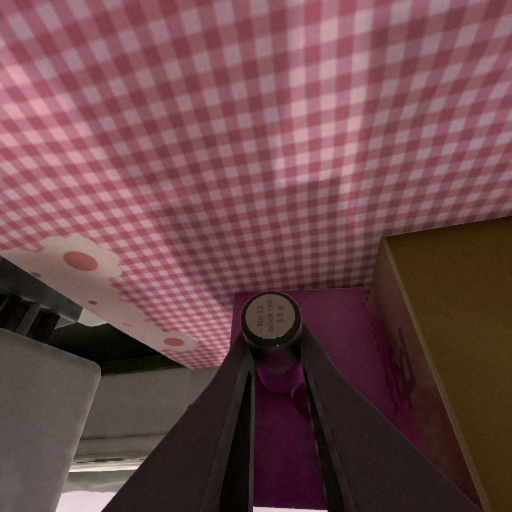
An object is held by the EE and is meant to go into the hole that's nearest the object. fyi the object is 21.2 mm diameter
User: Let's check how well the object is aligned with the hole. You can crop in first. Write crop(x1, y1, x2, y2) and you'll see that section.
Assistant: crop(200, 282, 430, 512)
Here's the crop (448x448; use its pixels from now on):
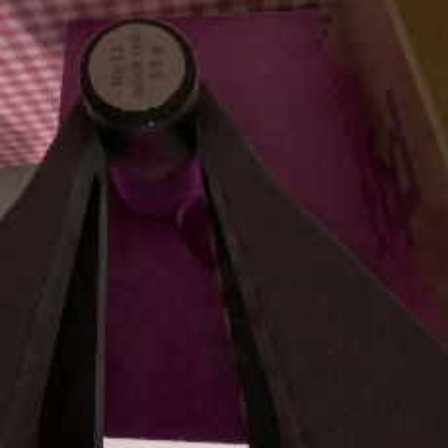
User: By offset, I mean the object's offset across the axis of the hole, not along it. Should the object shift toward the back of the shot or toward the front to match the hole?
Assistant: Toward the front
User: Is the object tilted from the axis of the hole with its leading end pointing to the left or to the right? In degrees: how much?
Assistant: 1° right
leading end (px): [156, 170]
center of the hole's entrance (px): [232, 214]
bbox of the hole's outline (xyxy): [177, 158, 289, 278]
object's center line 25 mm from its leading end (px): [148, 129]
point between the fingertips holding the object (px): [145, 104]
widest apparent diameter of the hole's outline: 124 px
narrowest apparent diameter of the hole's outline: 107 px
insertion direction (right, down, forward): [0.12, 0.64, 0.76]
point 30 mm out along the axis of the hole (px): [242, 175]
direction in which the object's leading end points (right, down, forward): [0.13, 0.66, 0.74]
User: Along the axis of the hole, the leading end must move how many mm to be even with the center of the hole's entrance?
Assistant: Can't tell exactly when looking along the axis: about 0 to 12 mm. A side view would help.
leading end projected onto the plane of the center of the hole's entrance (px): [156, 172]
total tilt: 2°
